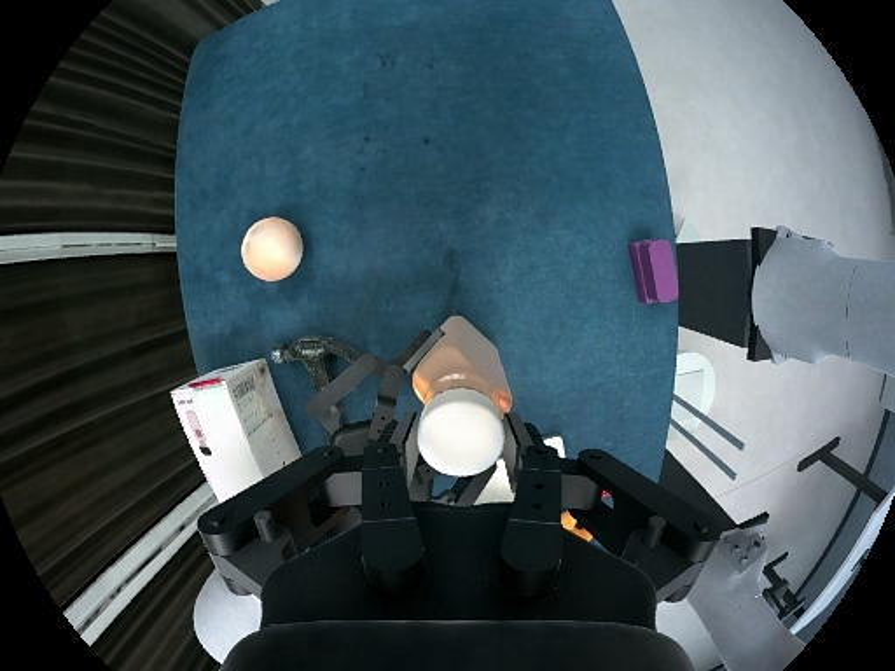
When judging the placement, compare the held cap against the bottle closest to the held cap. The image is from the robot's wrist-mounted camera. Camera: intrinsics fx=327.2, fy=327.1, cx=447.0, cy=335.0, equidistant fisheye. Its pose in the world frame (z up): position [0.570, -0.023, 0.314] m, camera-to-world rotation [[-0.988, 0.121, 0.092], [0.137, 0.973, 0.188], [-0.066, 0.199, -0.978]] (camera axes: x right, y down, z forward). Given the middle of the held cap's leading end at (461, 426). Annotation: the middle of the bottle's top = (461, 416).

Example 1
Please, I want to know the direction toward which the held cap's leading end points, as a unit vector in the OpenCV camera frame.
[0.04, -0.23, 0.97]
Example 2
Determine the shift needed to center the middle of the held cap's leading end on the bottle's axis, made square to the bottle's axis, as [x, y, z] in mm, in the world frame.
[0.3, -0.3, 0.0]
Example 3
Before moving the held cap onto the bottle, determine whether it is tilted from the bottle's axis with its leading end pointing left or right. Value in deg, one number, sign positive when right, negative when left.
-1.3
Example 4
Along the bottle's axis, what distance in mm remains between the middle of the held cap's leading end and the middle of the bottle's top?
10 mm
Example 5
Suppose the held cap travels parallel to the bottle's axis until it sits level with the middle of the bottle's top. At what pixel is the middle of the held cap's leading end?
(461, 417)
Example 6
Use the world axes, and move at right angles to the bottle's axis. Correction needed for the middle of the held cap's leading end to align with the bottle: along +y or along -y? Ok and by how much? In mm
0 mm
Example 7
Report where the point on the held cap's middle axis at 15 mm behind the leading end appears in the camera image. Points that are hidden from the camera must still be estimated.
(460, 442)
